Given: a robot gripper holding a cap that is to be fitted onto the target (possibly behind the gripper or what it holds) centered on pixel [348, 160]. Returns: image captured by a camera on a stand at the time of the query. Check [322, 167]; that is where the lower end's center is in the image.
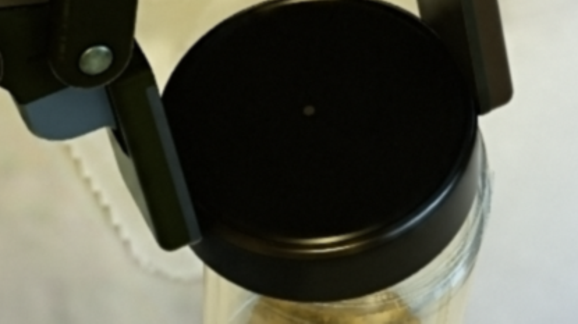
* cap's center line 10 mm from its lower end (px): [317, 132]
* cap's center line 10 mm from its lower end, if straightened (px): [323, 139]
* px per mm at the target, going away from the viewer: 5.6
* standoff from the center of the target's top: 4.7 mm
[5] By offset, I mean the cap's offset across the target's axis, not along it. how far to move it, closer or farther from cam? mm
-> farther, 3.8 mm
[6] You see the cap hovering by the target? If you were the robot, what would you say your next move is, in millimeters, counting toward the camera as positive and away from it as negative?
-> -3.8 mm
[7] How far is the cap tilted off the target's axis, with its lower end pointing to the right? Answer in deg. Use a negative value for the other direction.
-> +6
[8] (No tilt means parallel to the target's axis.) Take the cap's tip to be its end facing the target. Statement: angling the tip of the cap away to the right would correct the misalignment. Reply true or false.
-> false
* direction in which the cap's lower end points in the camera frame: [0.07, 0.59, 0.81]
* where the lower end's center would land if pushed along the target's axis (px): [322, 180]
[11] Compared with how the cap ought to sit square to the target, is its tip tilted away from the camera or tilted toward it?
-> Toward it
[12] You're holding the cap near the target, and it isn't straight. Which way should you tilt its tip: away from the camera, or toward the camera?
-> away
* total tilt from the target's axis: 9°
